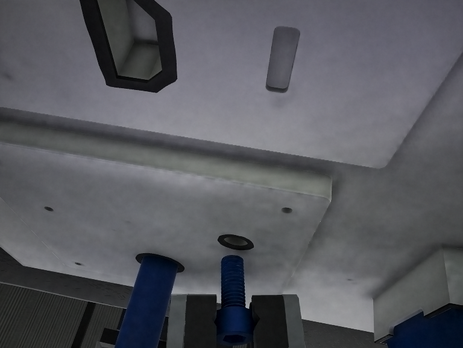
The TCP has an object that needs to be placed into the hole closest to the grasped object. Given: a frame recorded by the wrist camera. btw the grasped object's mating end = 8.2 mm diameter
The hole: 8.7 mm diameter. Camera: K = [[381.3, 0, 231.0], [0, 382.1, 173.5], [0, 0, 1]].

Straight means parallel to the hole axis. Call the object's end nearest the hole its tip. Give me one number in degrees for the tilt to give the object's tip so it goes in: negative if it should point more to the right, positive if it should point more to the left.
-11°

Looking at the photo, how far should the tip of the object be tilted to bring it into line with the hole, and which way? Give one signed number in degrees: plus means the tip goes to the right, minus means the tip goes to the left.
11°

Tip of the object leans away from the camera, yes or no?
Yes

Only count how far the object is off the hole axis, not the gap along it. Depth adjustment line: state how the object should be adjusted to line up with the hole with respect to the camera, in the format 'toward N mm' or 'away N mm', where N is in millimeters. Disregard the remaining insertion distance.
toward 8 mm
